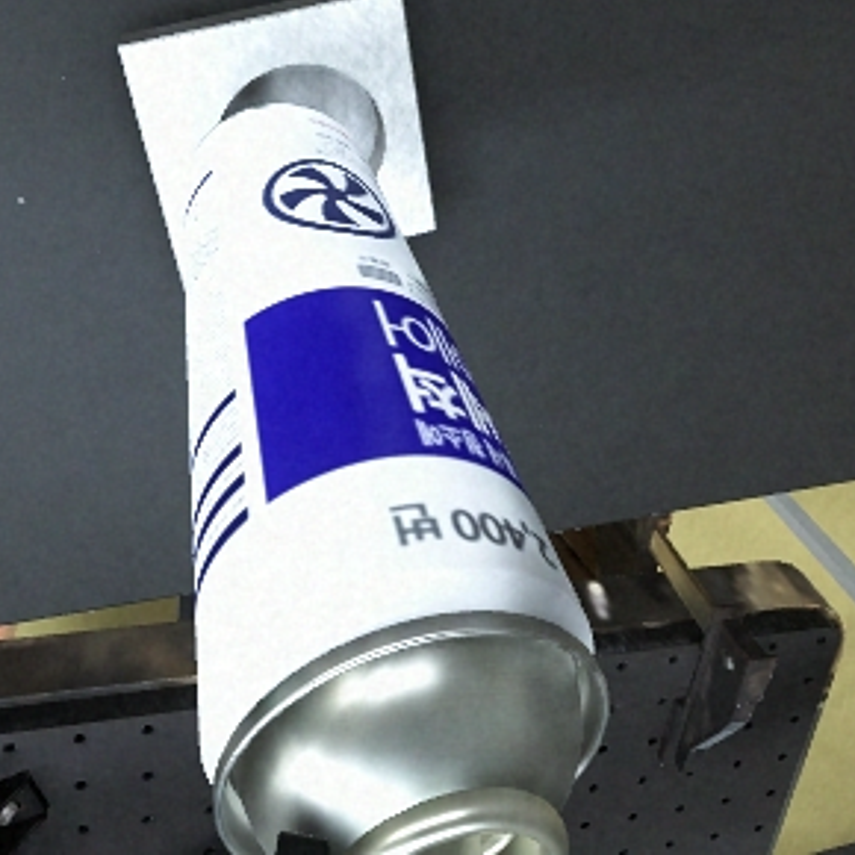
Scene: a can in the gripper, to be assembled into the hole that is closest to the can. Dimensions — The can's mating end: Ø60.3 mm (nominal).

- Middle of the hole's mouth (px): [301, 147]
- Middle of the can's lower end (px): [276, 183]
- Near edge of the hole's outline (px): [275, 68]
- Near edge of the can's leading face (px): [249, 106]
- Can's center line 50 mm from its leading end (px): [298, 273]
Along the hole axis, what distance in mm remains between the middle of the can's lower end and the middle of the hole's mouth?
Hard to tell from this far: roughly 11 to 42 mm. A closer look would settle it.
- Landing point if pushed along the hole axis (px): [265, 144]
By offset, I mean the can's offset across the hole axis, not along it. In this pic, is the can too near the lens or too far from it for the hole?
Too near
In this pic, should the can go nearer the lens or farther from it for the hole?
Farther
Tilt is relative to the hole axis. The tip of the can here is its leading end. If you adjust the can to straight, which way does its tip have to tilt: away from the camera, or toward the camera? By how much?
Away from the camera, 6 degrees
